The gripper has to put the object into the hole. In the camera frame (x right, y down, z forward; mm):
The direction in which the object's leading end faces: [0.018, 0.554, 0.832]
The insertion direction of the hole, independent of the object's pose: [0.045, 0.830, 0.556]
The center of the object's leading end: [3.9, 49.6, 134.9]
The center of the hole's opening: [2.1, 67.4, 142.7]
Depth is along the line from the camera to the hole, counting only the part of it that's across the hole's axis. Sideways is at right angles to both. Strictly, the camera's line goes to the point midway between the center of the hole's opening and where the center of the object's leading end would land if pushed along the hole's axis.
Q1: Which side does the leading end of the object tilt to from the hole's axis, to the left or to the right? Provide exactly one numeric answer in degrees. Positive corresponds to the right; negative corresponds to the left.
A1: -1
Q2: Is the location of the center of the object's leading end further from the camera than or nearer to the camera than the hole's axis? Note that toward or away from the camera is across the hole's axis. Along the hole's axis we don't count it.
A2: Further
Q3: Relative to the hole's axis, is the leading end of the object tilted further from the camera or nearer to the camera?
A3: Further
